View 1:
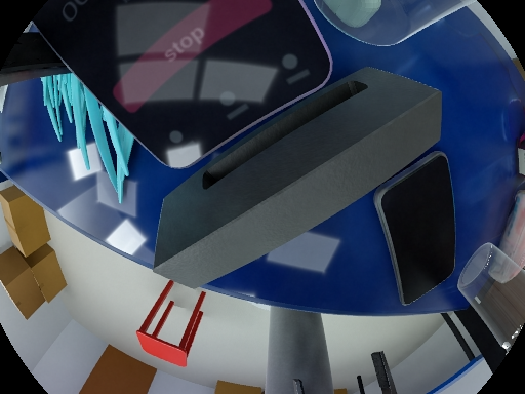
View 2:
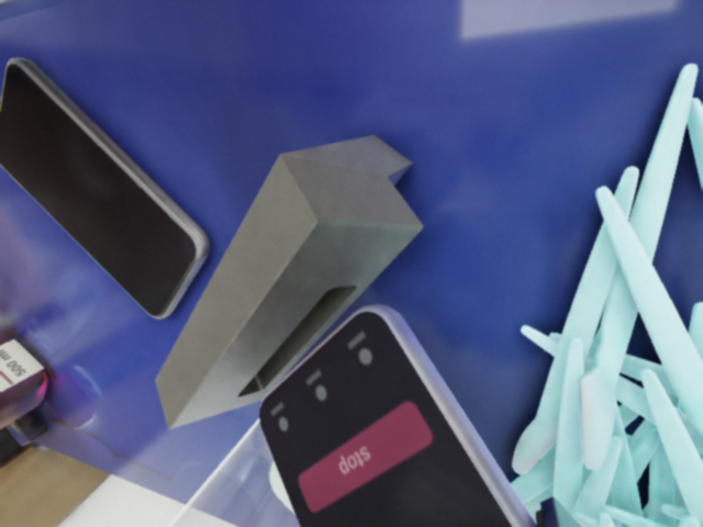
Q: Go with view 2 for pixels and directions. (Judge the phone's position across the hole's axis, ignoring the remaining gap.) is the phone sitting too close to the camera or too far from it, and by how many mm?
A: too close to the camera, 8 mm
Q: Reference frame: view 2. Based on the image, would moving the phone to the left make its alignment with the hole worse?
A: No
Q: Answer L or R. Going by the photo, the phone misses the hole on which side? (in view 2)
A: R
